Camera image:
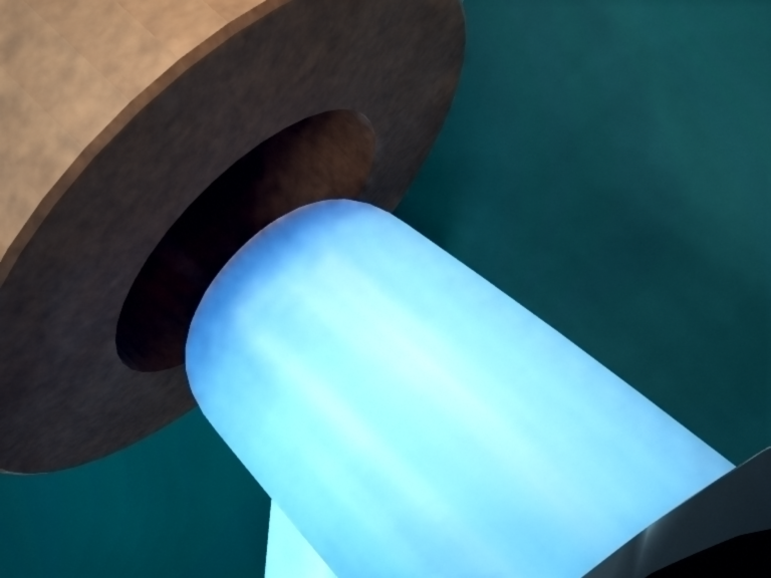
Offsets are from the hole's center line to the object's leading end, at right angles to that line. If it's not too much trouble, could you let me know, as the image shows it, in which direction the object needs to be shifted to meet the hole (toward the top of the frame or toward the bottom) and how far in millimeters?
Toward the top of the frame, 2.2 mm
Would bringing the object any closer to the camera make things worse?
Yes
